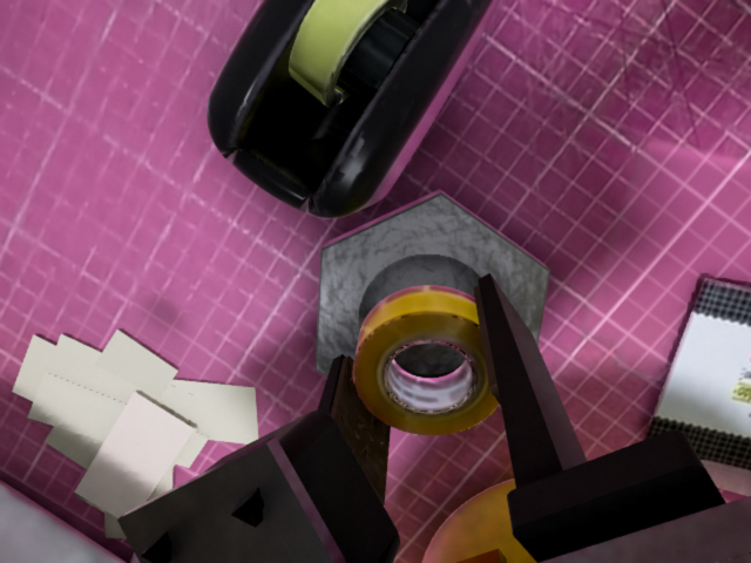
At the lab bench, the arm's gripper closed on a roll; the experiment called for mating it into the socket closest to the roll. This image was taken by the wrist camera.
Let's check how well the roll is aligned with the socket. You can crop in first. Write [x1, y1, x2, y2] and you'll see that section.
[290, 190, 540, 440]
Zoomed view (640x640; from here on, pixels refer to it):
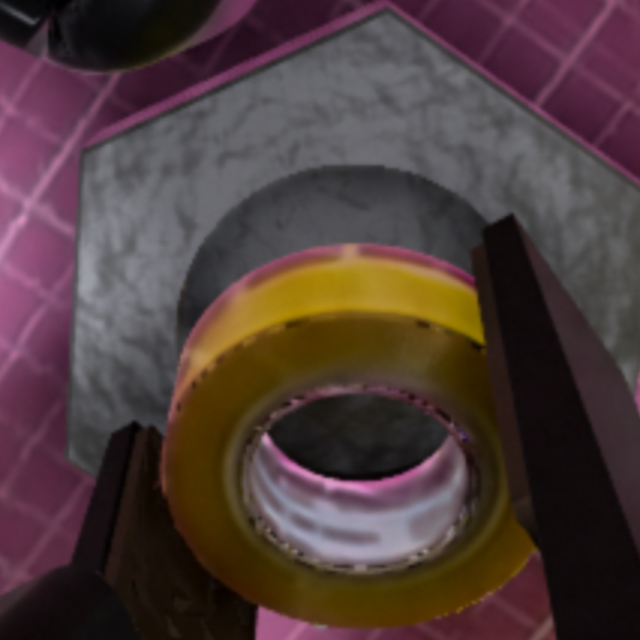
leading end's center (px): (357, 402)
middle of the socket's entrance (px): (352, 338)
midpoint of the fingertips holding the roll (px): (357, 408)
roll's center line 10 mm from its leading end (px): (357, 452)
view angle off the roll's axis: 35°
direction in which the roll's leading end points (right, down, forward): [0.09, -0.47, 0.88]
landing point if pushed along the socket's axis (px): (355, 364)
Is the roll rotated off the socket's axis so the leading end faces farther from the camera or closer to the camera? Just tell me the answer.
closer
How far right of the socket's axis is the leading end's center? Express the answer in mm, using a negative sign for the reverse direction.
0.2
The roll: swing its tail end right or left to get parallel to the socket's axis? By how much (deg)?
1° right
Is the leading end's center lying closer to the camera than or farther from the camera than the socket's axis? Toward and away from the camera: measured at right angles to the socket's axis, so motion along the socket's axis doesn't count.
farther
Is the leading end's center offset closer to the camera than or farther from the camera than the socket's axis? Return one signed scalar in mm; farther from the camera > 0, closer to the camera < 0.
3.6
